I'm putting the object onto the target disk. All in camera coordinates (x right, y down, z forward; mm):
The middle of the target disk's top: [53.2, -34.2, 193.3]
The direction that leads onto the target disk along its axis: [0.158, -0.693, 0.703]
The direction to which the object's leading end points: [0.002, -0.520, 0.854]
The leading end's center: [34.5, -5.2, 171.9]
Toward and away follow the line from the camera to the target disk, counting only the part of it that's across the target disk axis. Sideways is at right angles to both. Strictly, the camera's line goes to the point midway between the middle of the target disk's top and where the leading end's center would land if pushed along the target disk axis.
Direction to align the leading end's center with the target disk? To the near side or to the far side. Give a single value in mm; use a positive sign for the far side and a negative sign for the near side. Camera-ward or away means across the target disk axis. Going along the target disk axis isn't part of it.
-3.2

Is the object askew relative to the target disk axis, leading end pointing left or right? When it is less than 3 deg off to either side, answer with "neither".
Left

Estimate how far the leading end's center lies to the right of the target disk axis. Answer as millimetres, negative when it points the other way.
-13.6

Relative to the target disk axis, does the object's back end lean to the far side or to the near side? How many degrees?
12 deg to the near side
